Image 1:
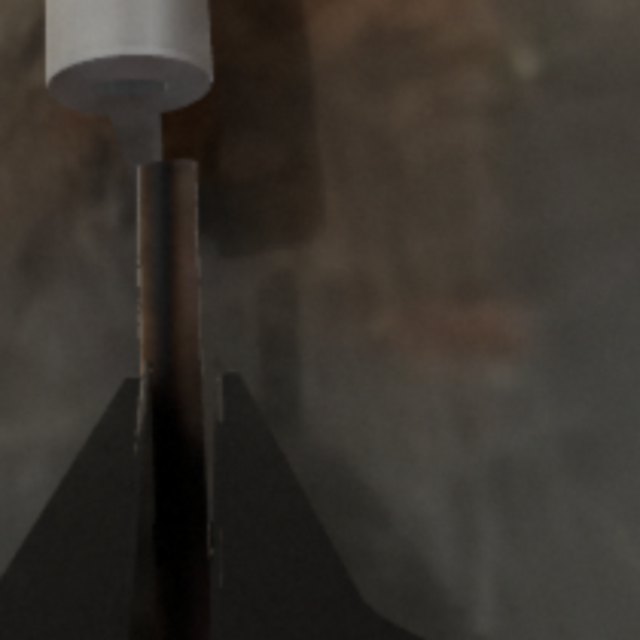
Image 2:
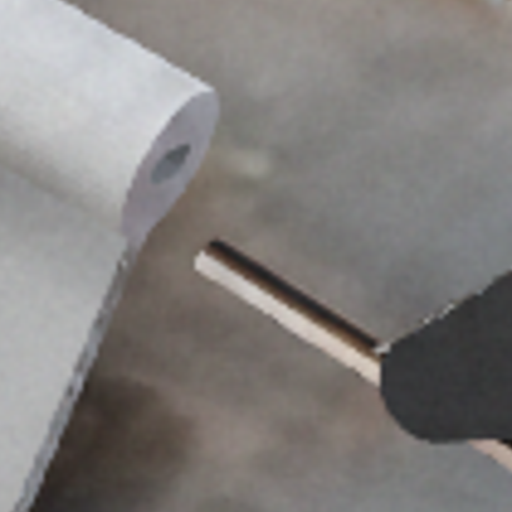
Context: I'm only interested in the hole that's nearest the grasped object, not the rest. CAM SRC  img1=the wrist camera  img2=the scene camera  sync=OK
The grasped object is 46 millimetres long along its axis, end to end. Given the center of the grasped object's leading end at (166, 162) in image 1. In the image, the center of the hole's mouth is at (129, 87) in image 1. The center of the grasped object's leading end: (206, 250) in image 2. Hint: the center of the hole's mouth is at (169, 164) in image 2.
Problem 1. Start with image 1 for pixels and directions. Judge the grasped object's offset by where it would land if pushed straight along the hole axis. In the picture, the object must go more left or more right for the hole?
More left
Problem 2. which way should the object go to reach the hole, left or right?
left
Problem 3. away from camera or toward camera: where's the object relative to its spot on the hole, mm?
away from camera, 5.5 mm
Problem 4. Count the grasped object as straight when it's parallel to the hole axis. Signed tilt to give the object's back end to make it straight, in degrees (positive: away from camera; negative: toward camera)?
-1.7°
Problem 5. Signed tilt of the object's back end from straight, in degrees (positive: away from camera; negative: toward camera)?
+1.7°
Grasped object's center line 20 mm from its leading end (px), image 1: (176, 431)
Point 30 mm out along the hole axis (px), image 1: (143, 517)
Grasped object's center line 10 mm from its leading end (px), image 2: (319, 322)
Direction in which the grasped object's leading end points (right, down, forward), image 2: [-0.84, -0.53, 0.15]
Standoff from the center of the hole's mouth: 4.3 mm
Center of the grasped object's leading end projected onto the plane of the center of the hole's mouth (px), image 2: (157, 222)
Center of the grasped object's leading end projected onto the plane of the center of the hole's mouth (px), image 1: (164, 111)
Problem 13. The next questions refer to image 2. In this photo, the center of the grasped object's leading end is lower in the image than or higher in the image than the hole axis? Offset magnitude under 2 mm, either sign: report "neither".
Lower
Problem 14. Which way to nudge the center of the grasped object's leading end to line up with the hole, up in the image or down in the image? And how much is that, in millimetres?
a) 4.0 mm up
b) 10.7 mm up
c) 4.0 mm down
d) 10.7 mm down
a
